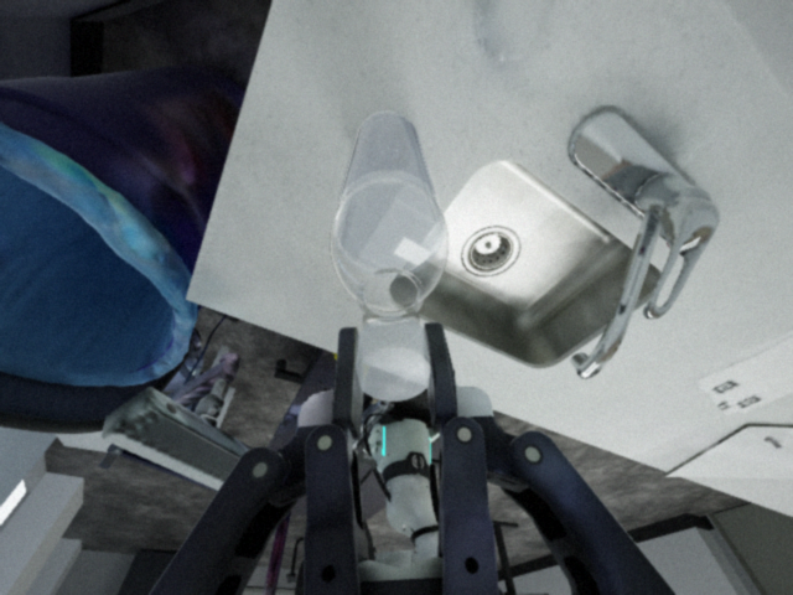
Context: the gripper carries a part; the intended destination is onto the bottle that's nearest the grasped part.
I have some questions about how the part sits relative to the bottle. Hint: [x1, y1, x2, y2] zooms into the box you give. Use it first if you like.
[260, 200, 460, 400]
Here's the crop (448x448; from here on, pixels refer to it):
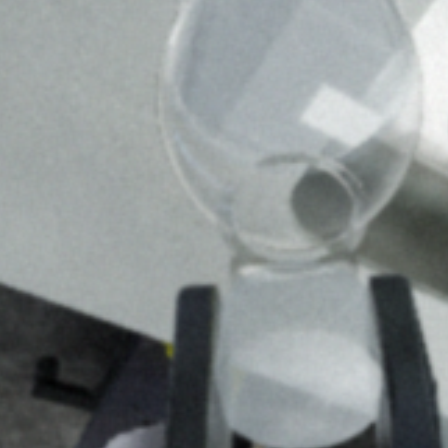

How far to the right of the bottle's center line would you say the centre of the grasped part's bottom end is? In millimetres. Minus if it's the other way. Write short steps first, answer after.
Leading end at [298, 323], bottle at [293, 220]
Gap along the axis ≈ 29.8 mm
Pushed straight on, it lands at [295, 221]
Its miss has a component of 2.4 px right
Scale that way ≈ 4.6 px/mm
Offset = 2.4 / 4.6 = 0.5 mm
So: 0.5

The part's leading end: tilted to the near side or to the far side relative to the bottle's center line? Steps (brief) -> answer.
If it were straight, the part would be seen about 48° from end-on
It's seen about 41° from end-on
Its rear end leans 48 - 41 = 7° to the near side, so its leading end points to the far side
So: far side
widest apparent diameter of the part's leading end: 159 px
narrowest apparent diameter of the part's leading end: 120 px
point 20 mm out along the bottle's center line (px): [294, 285]
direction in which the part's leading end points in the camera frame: [-0.03, -0.54, 0.84]
